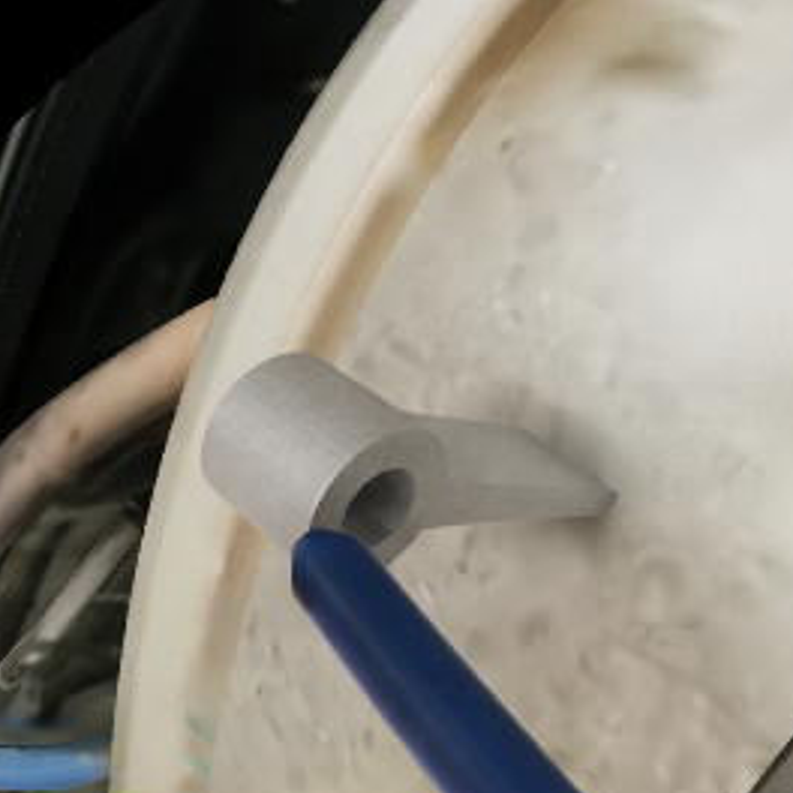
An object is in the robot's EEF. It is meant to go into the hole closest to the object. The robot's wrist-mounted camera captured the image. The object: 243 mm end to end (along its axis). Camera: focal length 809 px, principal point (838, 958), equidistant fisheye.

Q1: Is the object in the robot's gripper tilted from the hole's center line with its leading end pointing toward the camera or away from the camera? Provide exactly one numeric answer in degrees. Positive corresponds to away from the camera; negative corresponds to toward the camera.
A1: -3

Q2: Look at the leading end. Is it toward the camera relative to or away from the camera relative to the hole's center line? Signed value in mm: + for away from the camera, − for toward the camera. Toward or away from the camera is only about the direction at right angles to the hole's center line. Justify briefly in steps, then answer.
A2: Leading end at (309, 545), hole at (379, 509)
Gap along the axis ≈ 2.4 mm
Pushed straight in, it lands at (298, 535)
Its miss has a component of 45.9 px toward the camera
Scale that way ≈ 4.69 px/mm
Offset = 45.9 / 4.69 = 9.8 mm
Answer: -9.8

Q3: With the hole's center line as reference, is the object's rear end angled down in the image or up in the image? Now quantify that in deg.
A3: down, 9°

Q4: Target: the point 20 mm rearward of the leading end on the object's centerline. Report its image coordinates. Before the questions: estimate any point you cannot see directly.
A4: (398, 657)

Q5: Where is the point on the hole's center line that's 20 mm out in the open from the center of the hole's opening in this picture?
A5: (480, 588)

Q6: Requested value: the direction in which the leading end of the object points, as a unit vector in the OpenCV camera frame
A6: [-0.65, -0.74, -0.19]

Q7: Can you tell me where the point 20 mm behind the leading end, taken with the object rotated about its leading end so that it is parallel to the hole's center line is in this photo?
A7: (414, 633)
